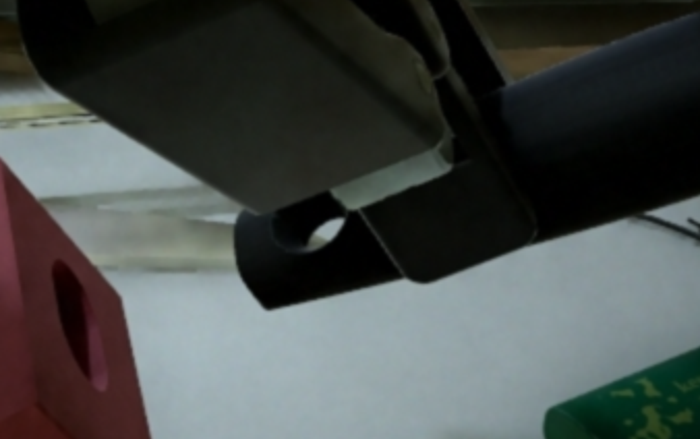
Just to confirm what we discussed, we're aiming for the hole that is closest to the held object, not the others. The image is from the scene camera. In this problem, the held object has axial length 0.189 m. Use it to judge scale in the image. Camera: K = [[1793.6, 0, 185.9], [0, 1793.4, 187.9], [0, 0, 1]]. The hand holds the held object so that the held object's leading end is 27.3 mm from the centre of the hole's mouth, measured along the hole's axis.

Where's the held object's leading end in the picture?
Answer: (246,261)

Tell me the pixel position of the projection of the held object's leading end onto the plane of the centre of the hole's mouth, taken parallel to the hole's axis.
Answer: (102,331)

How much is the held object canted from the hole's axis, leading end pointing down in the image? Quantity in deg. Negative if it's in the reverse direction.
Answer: -6.0

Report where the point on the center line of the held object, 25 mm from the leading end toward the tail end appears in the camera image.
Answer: (386,212)

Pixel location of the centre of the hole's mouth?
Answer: (79,323)

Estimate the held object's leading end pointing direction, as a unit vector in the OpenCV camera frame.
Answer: [-0.89, 0.33, 0.33]

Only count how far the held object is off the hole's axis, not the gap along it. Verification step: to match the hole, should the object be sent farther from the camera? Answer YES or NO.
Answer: NO

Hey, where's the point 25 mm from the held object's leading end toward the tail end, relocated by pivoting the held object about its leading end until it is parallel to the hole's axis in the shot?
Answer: (382,195)

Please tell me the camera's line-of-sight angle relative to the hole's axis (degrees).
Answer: 73.5

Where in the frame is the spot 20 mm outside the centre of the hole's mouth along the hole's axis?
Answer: (187,270)

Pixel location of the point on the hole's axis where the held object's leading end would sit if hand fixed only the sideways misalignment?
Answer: (227,251)

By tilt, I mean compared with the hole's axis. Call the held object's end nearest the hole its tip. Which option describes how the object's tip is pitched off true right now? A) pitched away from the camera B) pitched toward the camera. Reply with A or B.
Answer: A

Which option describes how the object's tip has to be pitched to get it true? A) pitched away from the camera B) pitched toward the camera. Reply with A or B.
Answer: B
